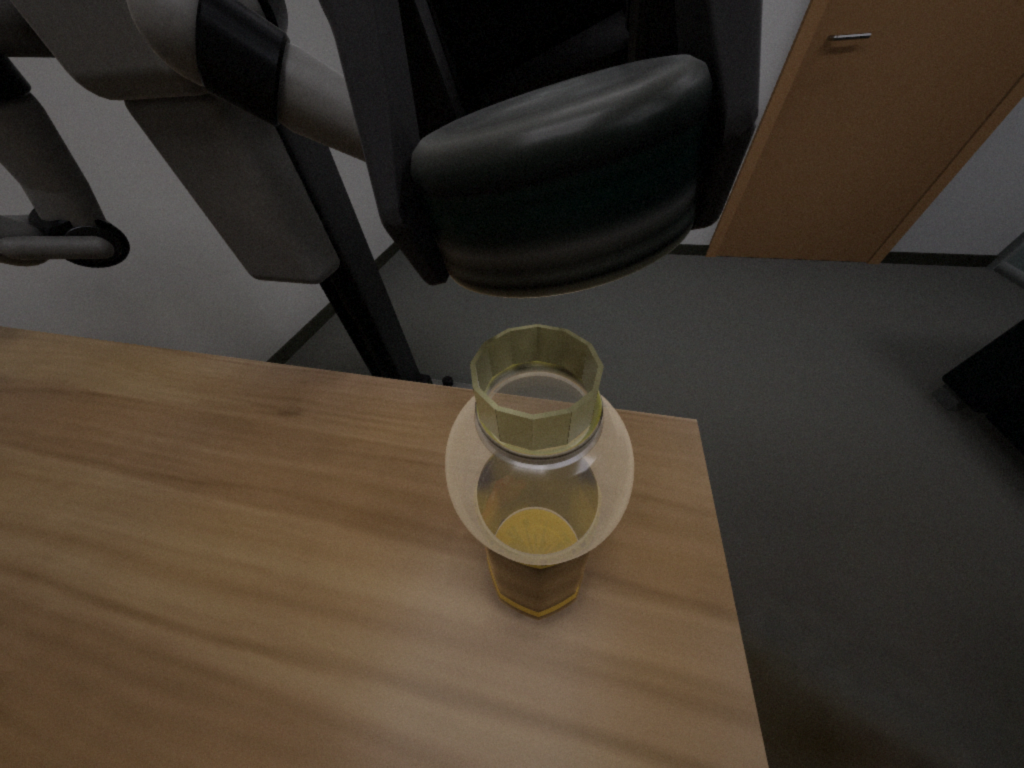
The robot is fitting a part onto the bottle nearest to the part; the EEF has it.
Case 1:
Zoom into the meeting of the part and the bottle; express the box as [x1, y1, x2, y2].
[350, 0, 950, 600]
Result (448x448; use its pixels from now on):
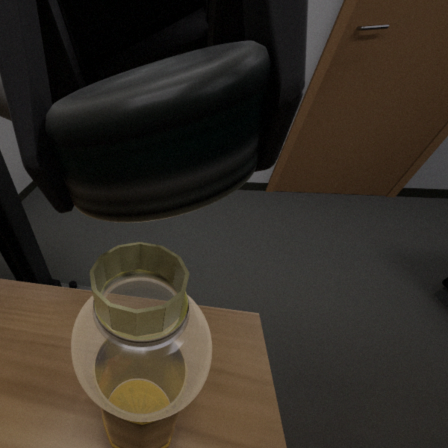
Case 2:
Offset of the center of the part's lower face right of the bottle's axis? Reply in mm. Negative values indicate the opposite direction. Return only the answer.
4.4
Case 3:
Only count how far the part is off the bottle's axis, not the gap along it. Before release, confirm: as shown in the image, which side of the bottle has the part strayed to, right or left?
Right
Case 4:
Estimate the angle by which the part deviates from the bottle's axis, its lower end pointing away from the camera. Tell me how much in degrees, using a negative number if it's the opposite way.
-1
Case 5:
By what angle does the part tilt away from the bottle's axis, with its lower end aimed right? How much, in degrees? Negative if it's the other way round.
10
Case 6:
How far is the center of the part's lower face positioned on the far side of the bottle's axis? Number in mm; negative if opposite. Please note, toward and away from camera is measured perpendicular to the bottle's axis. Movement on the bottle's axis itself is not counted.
-2.6
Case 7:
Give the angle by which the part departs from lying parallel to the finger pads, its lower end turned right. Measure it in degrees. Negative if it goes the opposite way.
-1
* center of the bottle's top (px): (138, 272)
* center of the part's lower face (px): (156, 173)
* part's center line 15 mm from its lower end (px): (146, 94)
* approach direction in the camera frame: [0.06, 0.67, 0.74]
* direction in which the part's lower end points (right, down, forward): [0.24, 0.67, 0.70]
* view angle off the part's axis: 69°
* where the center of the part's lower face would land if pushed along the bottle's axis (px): (150, 277)
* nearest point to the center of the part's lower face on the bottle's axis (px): (138, 169)
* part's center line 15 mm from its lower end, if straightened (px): (160, 92)
